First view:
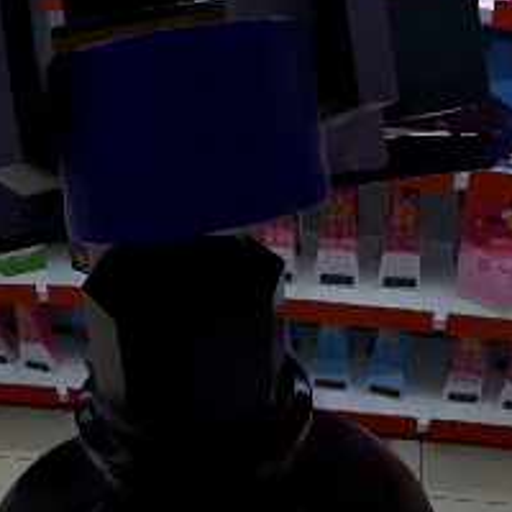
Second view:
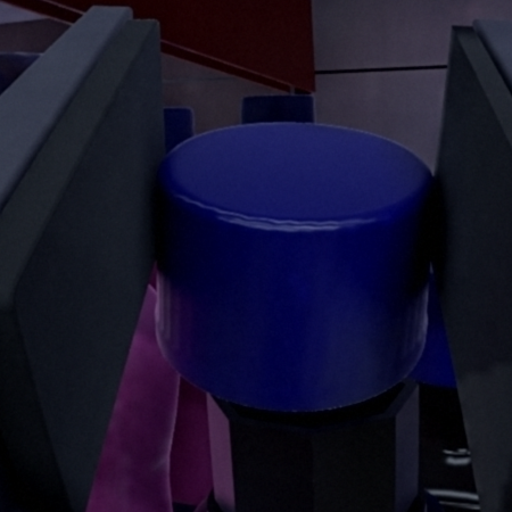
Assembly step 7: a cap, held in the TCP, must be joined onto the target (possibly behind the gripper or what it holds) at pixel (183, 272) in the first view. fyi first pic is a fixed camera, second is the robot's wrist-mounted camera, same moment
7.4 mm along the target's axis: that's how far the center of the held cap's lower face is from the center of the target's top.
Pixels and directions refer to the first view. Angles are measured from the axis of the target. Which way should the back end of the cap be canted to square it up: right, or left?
It should be canted right.
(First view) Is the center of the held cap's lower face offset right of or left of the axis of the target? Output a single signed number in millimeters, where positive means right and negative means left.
2
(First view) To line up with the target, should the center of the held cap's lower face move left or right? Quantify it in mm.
2 mm left
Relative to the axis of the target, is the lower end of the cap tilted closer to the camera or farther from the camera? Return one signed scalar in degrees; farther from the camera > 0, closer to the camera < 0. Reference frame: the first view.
-16
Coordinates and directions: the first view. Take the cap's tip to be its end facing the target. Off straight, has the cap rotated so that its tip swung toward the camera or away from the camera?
Toward the camera
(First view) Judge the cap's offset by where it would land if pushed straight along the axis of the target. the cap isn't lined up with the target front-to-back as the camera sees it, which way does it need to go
forward, toward the camera
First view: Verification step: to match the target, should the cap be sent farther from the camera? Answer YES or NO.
NO
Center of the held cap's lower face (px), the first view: (199, 209)
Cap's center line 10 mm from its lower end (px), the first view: (185, 118)
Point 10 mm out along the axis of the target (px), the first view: (179, 191)
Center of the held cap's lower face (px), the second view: (290, 327)
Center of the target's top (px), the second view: (312, 388)
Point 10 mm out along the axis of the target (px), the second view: (310, 302)
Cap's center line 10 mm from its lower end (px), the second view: (293, 246)
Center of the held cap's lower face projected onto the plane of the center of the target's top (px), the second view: (293, 390)
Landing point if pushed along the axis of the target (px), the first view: (201, 268)
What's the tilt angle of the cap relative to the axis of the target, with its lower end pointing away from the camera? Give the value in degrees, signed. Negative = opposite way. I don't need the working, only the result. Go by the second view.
16
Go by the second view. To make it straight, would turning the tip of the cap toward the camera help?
Yes
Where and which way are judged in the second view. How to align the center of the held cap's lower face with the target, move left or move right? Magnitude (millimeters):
2 mm right
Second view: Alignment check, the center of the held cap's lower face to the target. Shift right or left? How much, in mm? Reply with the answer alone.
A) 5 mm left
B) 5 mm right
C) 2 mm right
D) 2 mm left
C
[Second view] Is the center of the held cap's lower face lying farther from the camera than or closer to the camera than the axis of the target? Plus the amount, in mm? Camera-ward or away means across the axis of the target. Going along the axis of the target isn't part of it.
0 mm
